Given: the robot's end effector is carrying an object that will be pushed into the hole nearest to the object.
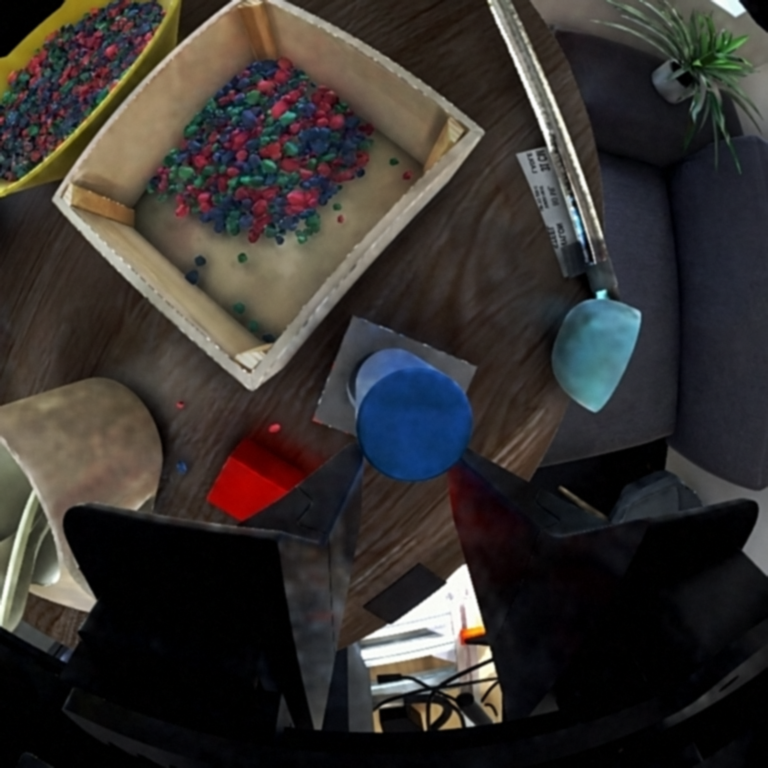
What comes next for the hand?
Shift the object 3.0 mm left and 1.9 mm down in the image. Then slide it straight in.
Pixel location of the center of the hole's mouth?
[383, 386]
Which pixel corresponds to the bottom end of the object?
[392, 385]
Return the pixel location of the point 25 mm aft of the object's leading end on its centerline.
[400, 398]
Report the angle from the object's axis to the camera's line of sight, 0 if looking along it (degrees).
11
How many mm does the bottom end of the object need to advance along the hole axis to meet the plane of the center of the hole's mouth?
Unclear from nearly end-on: roughly 4 to 21 mm. A look from the side would settle it.
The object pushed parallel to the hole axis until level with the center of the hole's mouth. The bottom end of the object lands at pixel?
[390, 381]
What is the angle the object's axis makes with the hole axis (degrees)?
1
